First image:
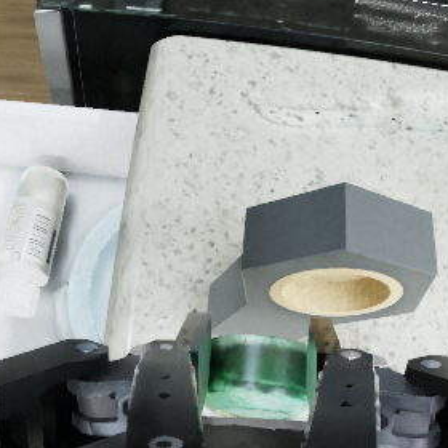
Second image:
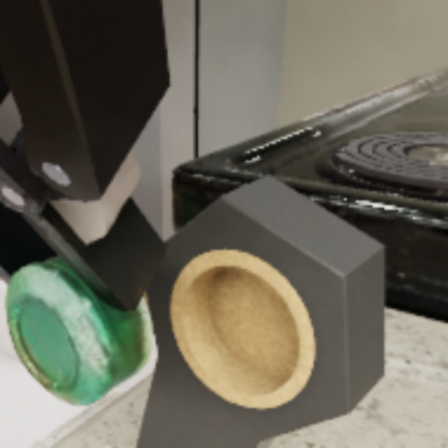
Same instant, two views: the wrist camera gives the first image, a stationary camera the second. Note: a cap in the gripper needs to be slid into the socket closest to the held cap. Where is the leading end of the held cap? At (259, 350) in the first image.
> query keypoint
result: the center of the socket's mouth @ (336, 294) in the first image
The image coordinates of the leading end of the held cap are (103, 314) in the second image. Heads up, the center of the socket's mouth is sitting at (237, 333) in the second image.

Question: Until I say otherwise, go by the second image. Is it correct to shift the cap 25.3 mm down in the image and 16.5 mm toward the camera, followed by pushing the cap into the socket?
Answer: Yes. It's already straight, so go ahead.
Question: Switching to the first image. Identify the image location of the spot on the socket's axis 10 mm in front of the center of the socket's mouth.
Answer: (336, 319)
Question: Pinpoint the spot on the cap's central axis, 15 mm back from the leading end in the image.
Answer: (256, 393)
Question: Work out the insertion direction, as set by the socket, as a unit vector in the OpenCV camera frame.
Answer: [0.06, -0.83, 0.55]
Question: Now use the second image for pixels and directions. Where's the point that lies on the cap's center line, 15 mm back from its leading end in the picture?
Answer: (64, 334)
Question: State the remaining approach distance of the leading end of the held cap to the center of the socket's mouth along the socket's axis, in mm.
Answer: 26.6 mm
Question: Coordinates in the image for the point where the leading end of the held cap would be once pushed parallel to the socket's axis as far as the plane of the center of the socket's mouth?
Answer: (161, 283)
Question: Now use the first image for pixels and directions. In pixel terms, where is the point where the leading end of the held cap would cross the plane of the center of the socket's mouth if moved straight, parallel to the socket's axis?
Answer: (264, 279)
